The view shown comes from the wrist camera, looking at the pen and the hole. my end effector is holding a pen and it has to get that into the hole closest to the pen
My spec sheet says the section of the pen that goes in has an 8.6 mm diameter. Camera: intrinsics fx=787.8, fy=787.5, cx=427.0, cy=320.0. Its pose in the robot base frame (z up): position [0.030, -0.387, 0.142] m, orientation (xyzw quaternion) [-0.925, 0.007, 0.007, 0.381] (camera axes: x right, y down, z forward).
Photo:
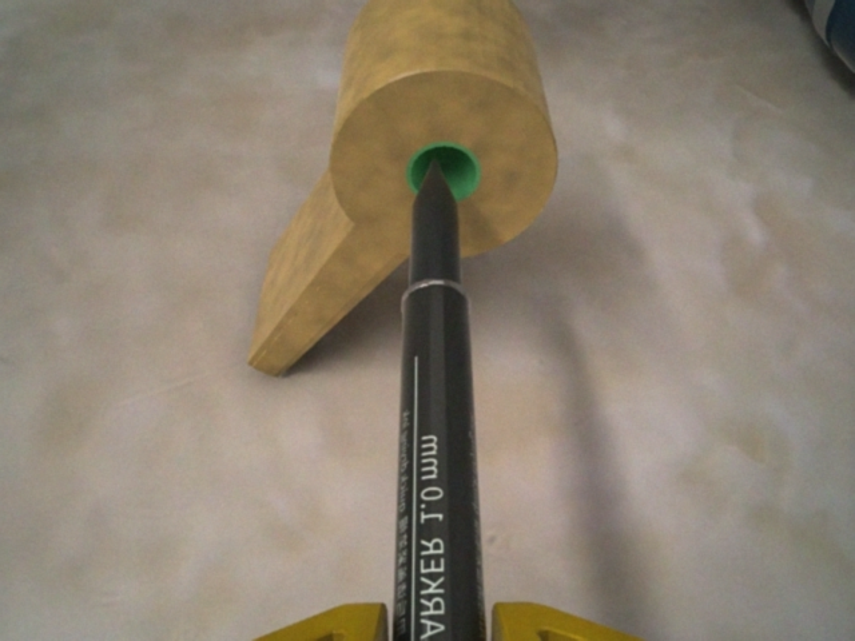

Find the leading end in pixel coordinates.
[434, 159]
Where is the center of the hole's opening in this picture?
[443, 174]
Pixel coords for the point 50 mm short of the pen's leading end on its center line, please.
[436, 349]
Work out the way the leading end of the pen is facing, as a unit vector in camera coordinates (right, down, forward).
[0.00, -0.71, 0.70]
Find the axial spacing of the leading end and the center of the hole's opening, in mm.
2.8 mm
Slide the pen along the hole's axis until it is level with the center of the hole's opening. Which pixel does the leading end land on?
[434, 151]
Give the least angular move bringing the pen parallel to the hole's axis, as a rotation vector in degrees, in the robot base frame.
[0, 0, 1]
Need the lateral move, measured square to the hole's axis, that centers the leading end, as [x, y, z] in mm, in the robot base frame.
[1.8, 0.0, -5.5]
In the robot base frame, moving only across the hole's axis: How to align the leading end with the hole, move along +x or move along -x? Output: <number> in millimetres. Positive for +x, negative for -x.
+1.8
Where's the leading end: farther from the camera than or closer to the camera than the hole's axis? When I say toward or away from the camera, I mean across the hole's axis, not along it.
Closer
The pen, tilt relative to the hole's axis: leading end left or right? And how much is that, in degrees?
Right, 1 degree
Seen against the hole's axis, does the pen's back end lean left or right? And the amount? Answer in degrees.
Left, 1 degree
